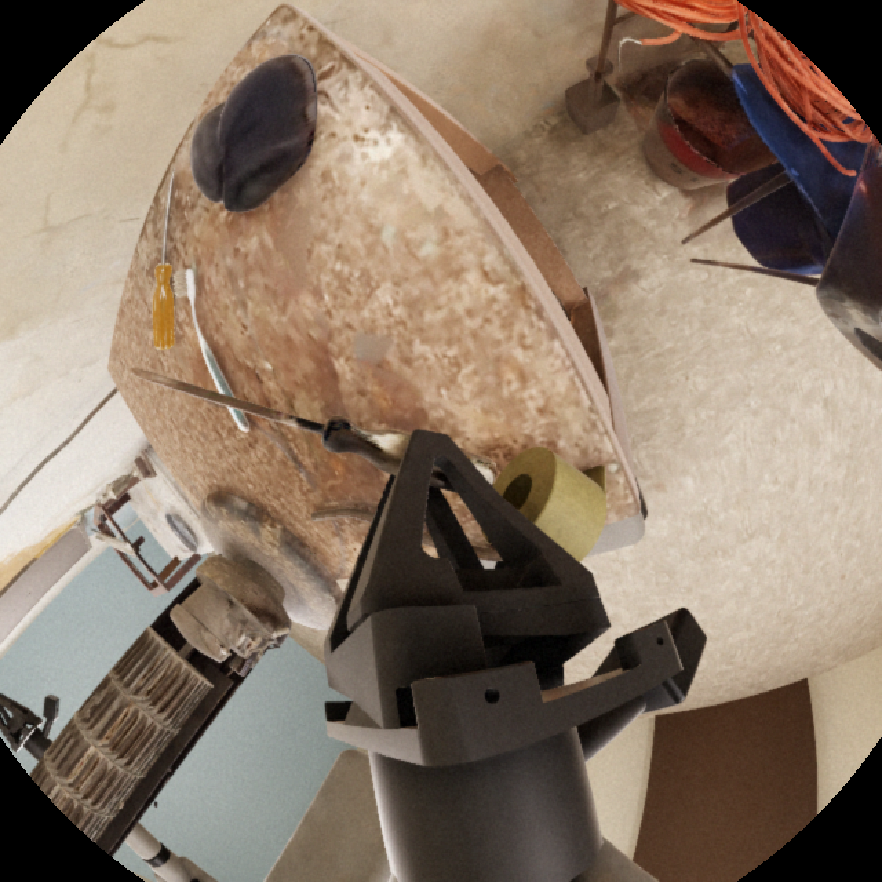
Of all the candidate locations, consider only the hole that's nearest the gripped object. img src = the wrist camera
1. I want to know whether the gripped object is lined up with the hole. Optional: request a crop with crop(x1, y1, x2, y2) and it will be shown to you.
crop(300, 300, 600, 600)
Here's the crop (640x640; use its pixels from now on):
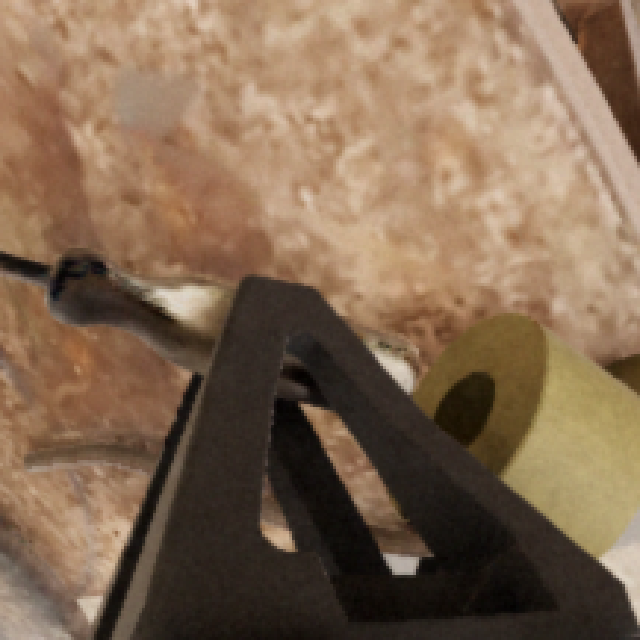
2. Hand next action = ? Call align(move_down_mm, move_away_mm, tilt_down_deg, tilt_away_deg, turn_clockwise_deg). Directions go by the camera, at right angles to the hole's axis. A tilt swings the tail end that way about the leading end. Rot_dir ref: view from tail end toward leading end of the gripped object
align(0.0, -4.3, -14, -1, 0)
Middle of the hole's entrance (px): (460, 414)
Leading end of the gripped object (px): (407, 383)
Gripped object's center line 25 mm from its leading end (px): (286, 348)
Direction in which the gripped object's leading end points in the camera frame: [0.93, 0.28, 0.25]
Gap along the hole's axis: 11.4 mm
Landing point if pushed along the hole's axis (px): (450, 409)
